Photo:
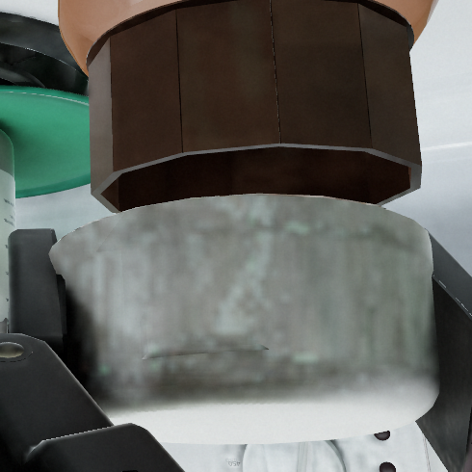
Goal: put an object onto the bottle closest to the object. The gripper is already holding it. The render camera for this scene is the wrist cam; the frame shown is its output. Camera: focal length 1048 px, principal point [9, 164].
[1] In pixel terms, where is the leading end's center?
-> [232, 256]
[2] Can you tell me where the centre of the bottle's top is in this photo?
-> [254, 192]
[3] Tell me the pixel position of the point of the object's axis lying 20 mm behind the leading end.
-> [242, 394]
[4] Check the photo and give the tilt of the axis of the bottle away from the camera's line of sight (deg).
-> 75.8 degrees
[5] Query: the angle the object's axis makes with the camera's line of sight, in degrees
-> 73.4 degrees
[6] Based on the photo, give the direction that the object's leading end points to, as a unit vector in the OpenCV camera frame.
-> [0.01, -0.93, 0.37]
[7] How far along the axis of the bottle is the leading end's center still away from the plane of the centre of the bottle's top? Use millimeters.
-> 9.5 mm
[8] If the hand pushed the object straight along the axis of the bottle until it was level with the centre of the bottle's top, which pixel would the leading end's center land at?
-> [229, 193]
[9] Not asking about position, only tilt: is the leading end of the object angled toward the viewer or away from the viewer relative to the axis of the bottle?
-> Away
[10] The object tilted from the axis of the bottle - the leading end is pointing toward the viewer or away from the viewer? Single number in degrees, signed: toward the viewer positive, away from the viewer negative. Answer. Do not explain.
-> -5.8
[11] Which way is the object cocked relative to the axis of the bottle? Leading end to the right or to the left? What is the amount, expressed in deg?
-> Left, 1.1 degrees
